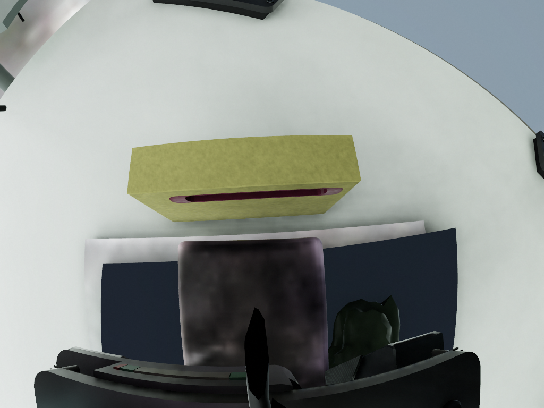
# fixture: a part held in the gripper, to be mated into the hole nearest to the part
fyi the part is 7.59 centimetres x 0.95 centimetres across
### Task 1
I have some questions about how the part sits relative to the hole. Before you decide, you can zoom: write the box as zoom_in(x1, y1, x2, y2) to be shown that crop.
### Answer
zoom_in(130, 110, 390, 370)
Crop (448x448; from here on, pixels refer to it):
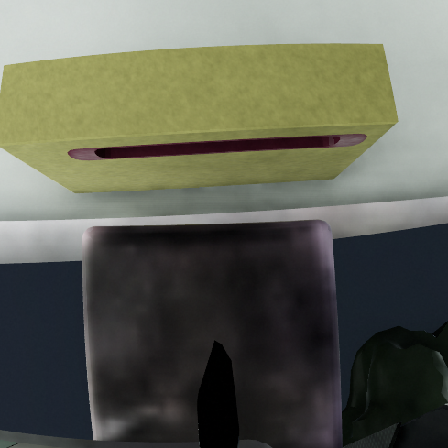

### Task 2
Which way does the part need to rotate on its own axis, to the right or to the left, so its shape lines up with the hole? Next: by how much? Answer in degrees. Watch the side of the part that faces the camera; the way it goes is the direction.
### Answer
2 degrees left

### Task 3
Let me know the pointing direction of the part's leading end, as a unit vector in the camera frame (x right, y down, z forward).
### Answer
[-0.05, -0.97, 0.25]

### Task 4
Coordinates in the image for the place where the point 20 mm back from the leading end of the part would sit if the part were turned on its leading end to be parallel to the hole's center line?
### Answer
(210, 290)

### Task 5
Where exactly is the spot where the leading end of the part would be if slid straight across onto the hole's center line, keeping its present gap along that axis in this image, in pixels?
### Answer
(222, 223)

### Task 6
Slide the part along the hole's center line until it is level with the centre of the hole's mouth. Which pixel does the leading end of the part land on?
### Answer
(202, 147)

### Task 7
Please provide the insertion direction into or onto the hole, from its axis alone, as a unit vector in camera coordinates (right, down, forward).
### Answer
[-0.07, -0.97, 0.25]

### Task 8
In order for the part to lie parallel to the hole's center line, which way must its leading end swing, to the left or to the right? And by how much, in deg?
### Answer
1 degree left

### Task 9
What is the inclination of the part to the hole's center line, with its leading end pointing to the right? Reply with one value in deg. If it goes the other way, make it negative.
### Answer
1

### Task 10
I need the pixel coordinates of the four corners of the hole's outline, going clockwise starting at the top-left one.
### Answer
(90, 149), (343, 135), (334, 146), (100, 158)

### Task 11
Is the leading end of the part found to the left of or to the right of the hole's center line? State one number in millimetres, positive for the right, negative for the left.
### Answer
-4.9

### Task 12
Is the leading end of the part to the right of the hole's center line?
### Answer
no

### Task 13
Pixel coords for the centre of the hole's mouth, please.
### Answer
(217, 147)

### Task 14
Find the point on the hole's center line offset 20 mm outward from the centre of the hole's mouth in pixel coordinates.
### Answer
(221, 210)

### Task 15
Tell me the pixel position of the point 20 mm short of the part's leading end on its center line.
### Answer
(208, 290)

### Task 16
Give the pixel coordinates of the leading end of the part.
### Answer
(206, 224)

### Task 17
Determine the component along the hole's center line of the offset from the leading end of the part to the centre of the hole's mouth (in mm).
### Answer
23.8
